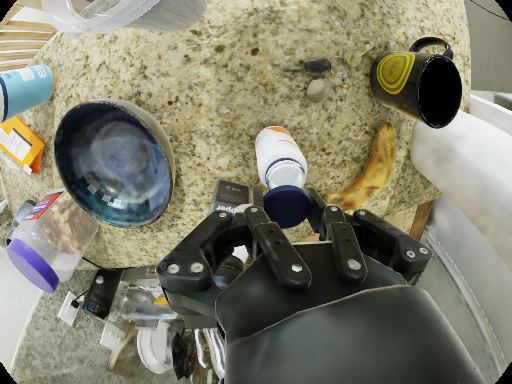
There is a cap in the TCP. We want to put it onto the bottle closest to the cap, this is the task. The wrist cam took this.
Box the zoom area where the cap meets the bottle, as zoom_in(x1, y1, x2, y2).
zoom_in(220, 150, 320, 250)
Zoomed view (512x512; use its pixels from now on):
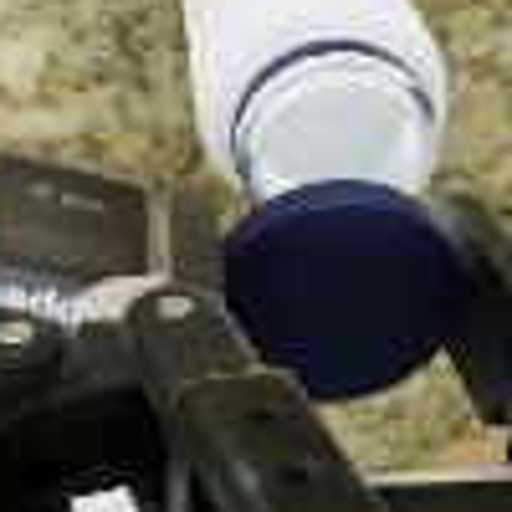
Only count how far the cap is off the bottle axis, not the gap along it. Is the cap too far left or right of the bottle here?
left
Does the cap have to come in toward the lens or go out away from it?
out
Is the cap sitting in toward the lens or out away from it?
in
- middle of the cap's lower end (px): [332, 285]
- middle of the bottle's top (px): [343, 164]
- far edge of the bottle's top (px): [363, 237]
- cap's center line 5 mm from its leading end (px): [337, 306]
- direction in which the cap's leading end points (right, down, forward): [-0.04, -0.57, 0.82]
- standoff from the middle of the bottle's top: 35 mm
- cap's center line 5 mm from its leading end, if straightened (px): [337, 305]
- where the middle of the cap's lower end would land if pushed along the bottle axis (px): [301, 164]
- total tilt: 1.3°
